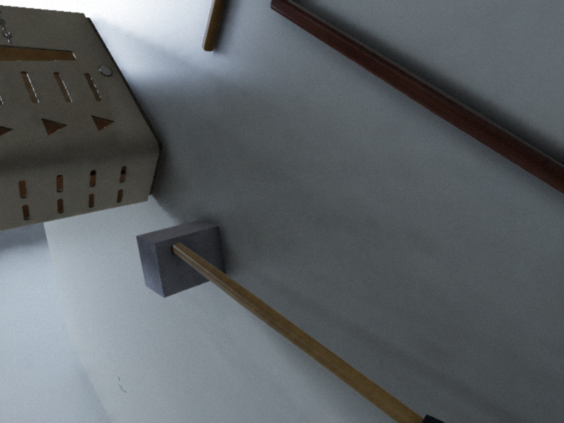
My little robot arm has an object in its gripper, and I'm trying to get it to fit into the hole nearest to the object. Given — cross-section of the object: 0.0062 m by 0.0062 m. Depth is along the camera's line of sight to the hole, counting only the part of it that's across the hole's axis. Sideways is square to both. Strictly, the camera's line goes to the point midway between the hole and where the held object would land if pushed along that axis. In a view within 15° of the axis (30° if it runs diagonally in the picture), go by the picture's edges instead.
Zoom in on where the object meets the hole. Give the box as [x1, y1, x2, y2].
[120, 190, 220, 290]
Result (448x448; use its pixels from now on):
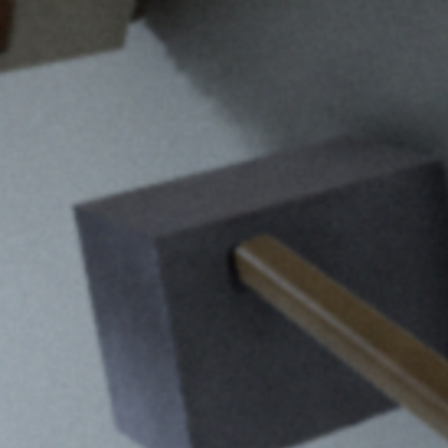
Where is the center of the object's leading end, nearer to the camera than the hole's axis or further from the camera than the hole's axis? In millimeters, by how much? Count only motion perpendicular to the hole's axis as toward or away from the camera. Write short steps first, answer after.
Leading end at (255, 257), hole at (253, 265)
Gap along the axis ≈ 12.5 mm
Pushed straight in, it lands at (220, 244)
Its miss has a component of 38.6 px nearer to the camera
Scale that way ≈ 6.13 px/mm
Offset = 38.6 / 6.13 = 6.3 mm
Answer: 6.3 mm nearer
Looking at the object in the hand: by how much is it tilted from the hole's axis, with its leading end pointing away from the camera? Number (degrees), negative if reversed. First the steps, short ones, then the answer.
If it were straight, the object would be seen about 26° from end-on
It's seen about 25° from end-on
Its back end leans 26 - 25 = 1° nearer to the camera, so its leading end points further from the camera
Answer: 1
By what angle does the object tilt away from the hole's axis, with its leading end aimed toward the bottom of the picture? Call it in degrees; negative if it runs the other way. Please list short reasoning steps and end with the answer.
Leading end at (255, 257)
50 mm back along its center line: (399, 364)
If it were straight, that would be at (430, 324)
The difference has a component of 49.0 px toward the bottom of the picture
At about 8.45 px/mm, that's 49.0 / 8.45 = 5.8 mm
Its back end leans asin(5.8 / 50) = 7° that way, so its leading end points toward the top of the picture
Answer: -7
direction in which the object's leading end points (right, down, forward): [-0.56, -0.18, 0.81]
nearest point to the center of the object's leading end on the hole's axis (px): (289, 279)
